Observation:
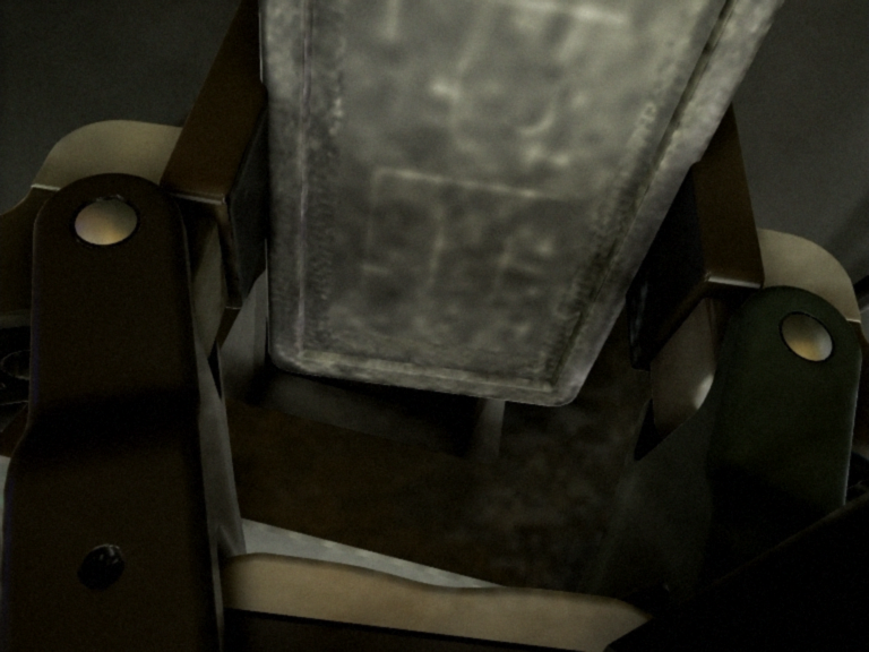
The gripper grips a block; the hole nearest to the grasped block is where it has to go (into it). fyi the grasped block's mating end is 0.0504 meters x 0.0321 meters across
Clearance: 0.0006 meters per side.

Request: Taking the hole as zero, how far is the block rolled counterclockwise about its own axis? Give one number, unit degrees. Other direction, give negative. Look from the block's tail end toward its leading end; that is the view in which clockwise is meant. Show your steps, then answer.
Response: Across its leading end, its midline runs from [293, 304] to [559, 344]
Matched to the hole, that would run from [296, 294] to [559, 355]
So it's rolled about 6° counterclockwise
Answer: 6
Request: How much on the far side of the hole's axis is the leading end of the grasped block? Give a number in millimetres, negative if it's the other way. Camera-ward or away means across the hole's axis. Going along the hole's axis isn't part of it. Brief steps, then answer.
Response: Leading end at [428, 324], hole at [371, 357]
Gap along the axis ≈ 8.9 mm
Pushed straight in, it lands at [418, 355]
Its miss has a component of 13.9 px farther from the camera
Scale that way ≈ 4.15 px/mm
Offset = 13.9 / 4.15 = 3.3 mm
Answer: 3.3
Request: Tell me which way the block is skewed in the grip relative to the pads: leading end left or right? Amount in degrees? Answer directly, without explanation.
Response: 0°
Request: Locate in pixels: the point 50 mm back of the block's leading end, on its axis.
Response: [487, 59]
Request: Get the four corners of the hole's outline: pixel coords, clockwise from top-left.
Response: [265, 260], [513, 329], [496, 470], [199, 390]
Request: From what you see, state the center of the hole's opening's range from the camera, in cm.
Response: 12.7 cm
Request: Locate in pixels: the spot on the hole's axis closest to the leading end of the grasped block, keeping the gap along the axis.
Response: [379, 325]
